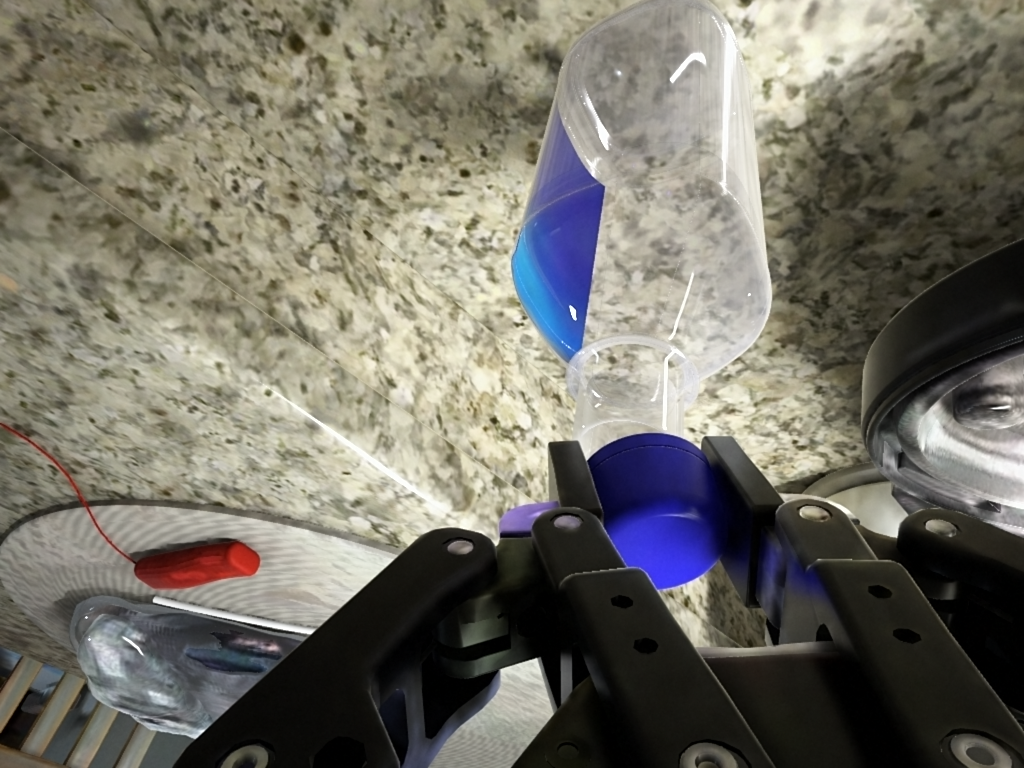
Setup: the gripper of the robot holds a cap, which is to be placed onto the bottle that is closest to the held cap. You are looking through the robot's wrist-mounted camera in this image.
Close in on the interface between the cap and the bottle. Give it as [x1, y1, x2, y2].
[510, 400, 800, 690]
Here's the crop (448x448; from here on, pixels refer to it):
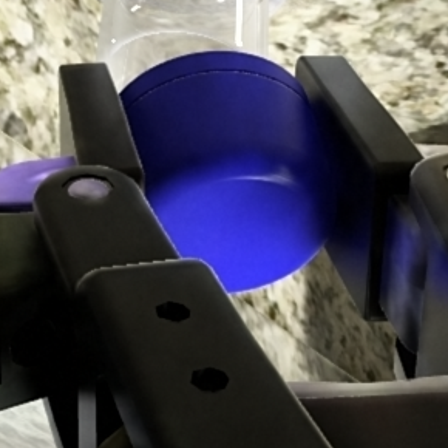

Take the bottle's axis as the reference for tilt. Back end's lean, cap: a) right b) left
a

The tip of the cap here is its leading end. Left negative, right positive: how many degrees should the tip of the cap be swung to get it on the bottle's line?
12°

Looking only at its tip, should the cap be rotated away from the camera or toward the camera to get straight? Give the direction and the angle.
Toward the camera, 10°

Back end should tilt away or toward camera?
away

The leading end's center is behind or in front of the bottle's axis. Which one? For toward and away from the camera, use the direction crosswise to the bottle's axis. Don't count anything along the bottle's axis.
Behind

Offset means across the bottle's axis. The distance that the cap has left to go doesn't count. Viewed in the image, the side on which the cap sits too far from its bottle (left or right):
Right
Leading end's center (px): (205, 127)
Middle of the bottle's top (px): (179, 79)
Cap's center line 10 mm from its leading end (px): (218, 179)
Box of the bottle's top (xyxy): [95, 24, 267, 128]
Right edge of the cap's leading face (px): (309, 121)
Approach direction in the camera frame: [0.17, -0.74, 0.65]
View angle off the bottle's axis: 53°
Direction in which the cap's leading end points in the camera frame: [-0.03, -0.61, 0.79]
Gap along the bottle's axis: 6 mm
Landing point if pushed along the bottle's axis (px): (207, 92)
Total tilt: 16°
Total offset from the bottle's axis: 5 mm
